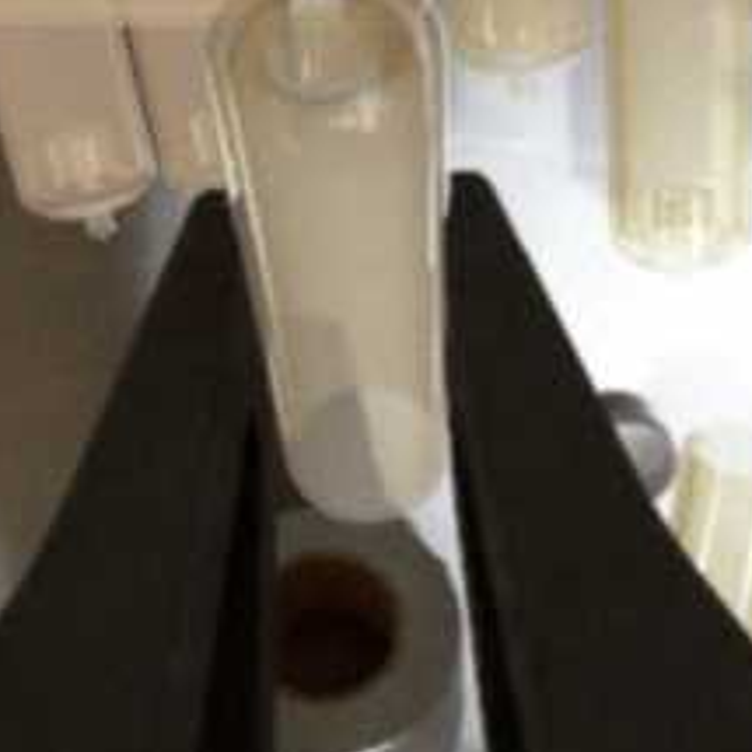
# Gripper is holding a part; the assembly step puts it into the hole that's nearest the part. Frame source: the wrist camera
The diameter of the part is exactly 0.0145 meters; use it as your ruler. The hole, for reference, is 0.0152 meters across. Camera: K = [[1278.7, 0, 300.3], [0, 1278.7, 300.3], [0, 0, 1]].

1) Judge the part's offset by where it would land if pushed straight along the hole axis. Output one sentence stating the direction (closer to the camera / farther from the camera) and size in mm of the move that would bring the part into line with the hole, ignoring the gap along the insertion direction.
Move it 3 mm closer to the camera.
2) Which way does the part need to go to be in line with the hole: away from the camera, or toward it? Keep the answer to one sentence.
It needs to go toward the camera.
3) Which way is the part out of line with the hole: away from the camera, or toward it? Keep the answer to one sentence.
It is out of line away from the camera.
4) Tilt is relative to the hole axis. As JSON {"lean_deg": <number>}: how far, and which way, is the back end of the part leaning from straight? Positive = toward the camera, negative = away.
{"lean_deg": 4}
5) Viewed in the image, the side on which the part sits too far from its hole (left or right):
Right
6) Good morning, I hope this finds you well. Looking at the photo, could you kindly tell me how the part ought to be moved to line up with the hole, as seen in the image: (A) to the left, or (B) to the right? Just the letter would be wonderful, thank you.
A
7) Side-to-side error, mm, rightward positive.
7 mm
